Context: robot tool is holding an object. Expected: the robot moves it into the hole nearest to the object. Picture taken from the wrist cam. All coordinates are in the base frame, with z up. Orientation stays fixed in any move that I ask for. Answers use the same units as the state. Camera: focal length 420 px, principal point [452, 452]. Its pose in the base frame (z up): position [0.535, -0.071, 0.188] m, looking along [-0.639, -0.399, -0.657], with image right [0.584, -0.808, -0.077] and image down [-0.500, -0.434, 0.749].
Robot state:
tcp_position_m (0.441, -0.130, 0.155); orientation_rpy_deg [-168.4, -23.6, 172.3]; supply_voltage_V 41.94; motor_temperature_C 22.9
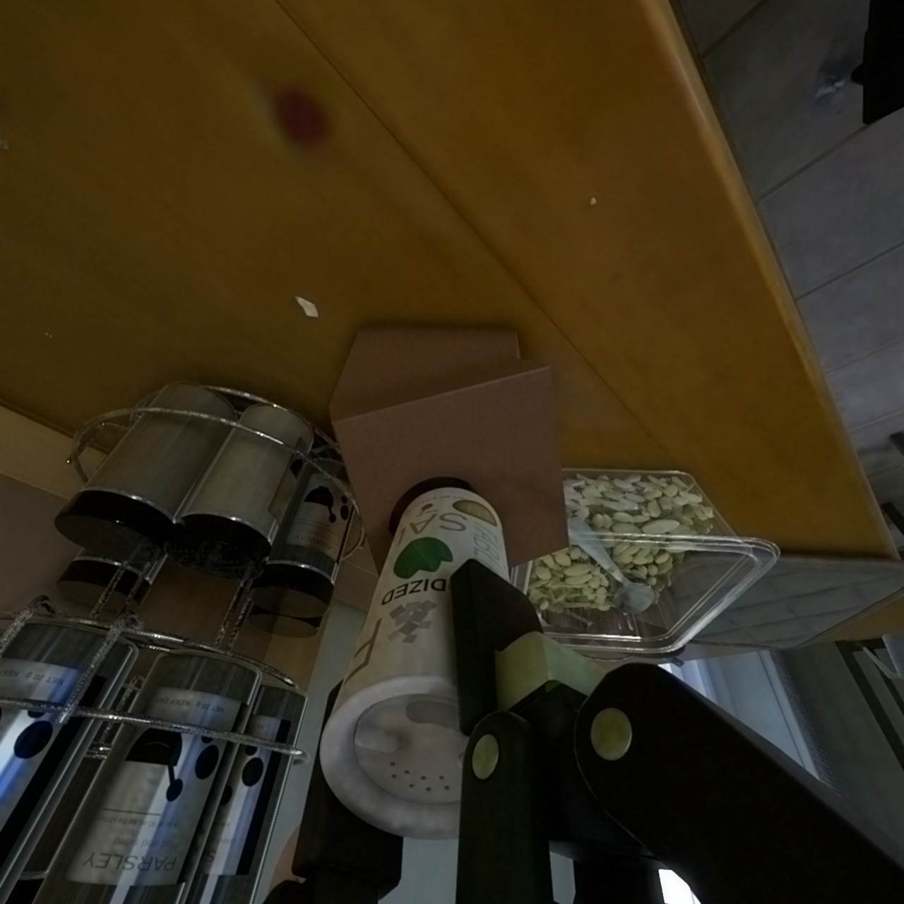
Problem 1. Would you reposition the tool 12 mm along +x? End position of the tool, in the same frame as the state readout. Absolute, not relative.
(0.453, -0.130, 0.155)

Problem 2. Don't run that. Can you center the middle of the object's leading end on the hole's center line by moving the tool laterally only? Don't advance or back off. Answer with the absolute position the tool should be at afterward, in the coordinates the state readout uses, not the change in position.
(0.440, -0.128, 0.156)
